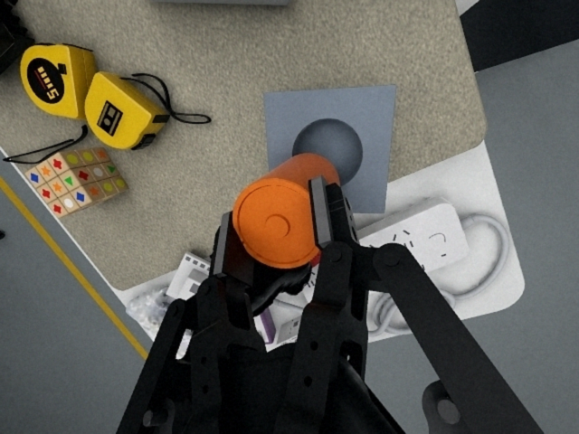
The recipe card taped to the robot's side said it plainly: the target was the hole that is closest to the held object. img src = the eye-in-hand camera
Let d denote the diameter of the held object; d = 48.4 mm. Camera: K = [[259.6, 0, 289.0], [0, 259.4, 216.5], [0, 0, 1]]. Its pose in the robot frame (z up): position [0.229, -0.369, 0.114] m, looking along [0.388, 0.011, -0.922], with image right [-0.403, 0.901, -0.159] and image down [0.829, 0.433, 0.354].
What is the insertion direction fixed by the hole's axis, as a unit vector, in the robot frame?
[0.00, 0.00, -1.00]

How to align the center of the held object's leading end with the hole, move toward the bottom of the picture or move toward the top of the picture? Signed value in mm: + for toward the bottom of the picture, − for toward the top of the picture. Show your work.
Leading end at [308, 184], hole at [326, 155]
Gap along the axis ≈ 5.7 mm
Pushed straight in, it lands at [308, 183]
Its miss has a component of 27.8 px toward the bottom of the picture
Scale that way ≈ 1.29 px/mm
Offset = 27.8 / 1.29 = 21.6 mm
Answer: -21.6

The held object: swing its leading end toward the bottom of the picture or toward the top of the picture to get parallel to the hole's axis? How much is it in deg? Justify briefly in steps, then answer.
Leading end at [308, 184]
50 mm back along its center line: [292, 206]
If it were straight, that would be at [300, 205]
The difference has a component of 1.8 px toward the bottom of the picture
At about 1.59 px/mm, that's 1.8 / 1.59 = 1.1 mm
Its back end leans asin(1.1 / 50) = 1° that way, so its leading end points toward the top of the picture
Answer: Down, 1°

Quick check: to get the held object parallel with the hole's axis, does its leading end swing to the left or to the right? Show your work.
Leading end at [308, 184]
50 mm back along its center line: [292, 206]
If it were straight, that would be at [300, 205]
The difference has a component of 8.0 px to the left
At about 1.67 px/mm, that's 8.0 / 1.67 = 4.8 mm
Its back end leans asin(4.8 / 50) = 6° that way, so its leading end points to the right
Answer: Left
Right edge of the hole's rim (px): [362, 156]
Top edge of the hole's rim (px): [328, 118]
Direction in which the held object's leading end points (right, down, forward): [0.25, -0.37, 0.89]
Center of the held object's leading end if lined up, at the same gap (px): [326, 156]
